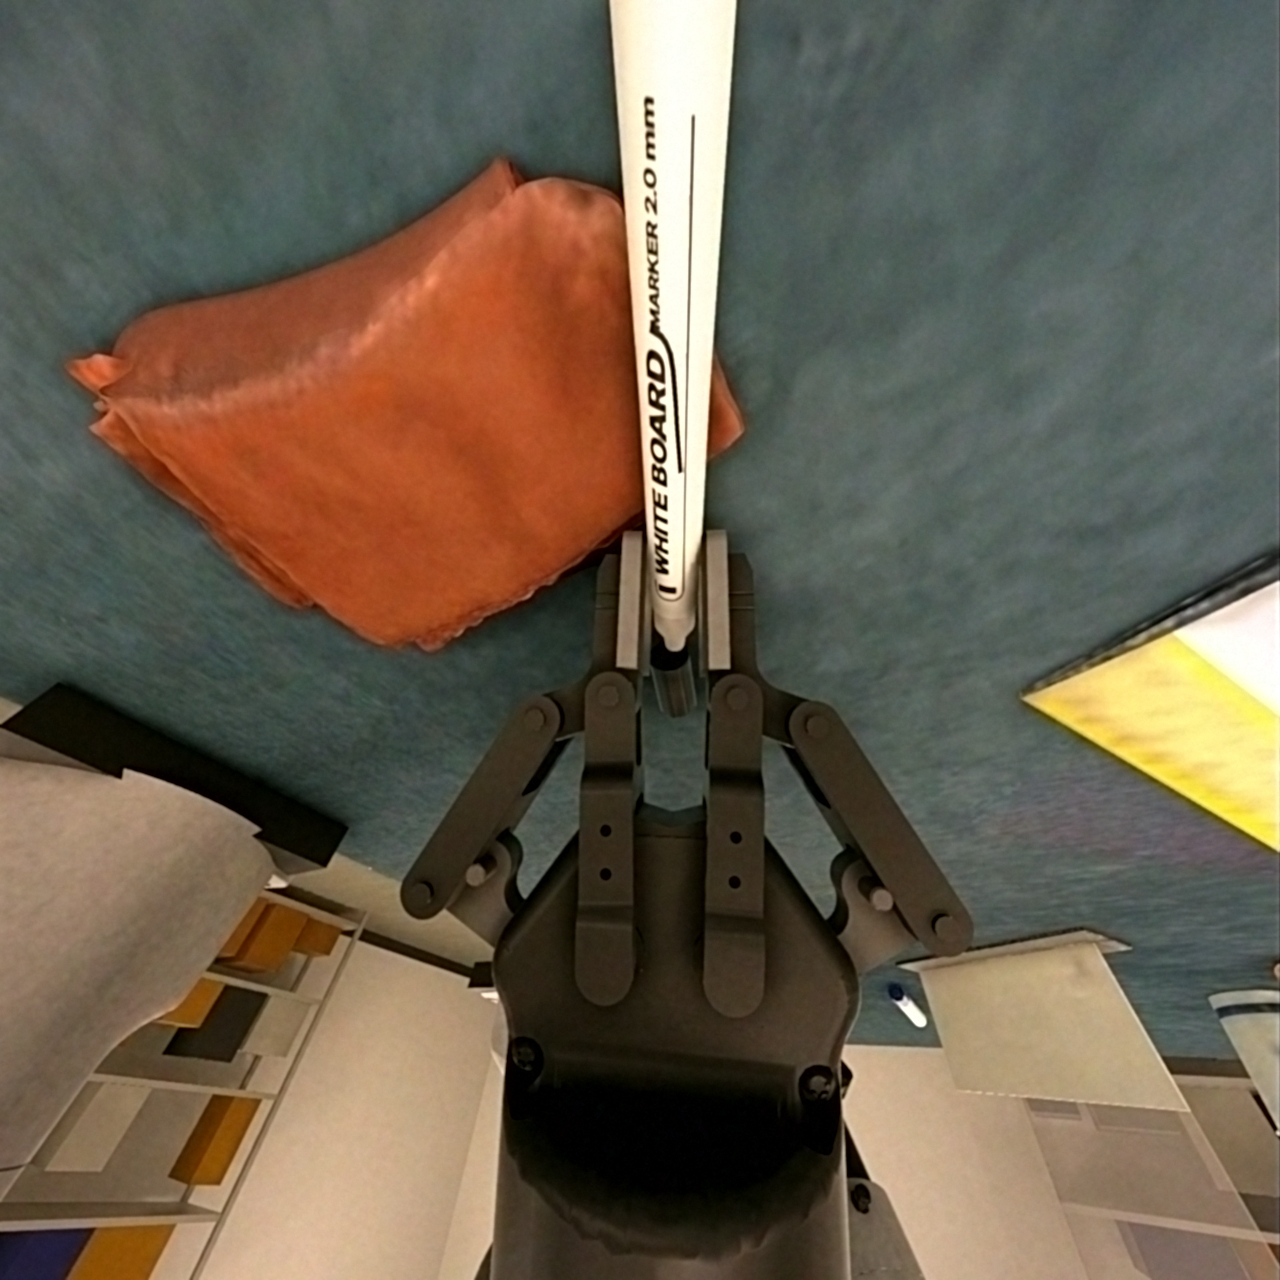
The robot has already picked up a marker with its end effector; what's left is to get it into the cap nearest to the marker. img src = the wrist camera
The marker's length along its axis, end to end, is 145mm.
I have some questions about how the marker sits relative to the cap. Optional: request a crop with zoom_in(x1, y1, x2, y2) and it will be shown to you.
zoom_in(620, 590, 740, 710)
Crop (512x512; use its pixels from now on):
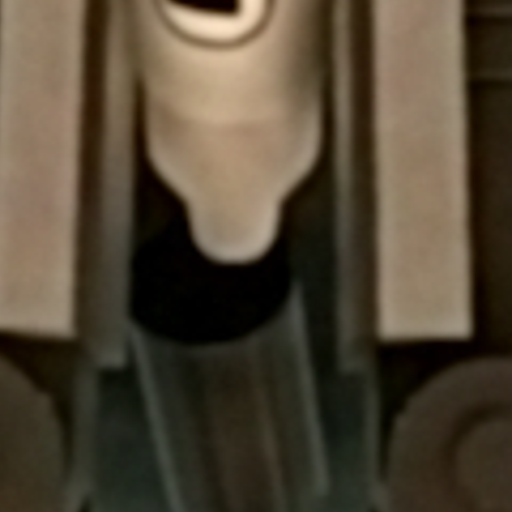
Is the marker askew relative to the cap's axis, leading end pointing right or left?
left
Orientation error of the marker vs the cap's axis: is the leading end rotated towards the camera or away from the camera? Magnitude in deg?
2° away
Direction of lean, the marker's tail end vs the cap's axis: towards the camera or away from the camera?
towards
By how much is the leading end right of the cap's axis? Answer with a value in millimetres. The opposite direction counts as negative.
2
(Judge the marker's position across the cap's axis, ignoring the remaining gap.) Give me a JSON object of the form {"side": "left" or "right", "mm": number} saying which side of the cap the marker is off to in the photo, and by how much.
{"side": "right", "mm": 2}
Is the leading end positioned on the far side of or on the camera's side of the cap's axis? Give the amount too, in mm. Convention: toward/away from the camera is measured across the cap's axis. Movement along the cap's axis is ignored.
3 mm to the camera's side
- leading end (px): (233, 275)
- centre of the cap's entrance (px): (207, 278)
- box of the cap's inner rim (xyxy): [131, 219, 284, 339]
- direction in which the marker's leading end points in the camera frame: [0.06, 0.64, 0.77]
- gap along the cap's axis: 4 mm
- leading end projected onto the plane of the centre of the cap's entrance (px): (238, 301)
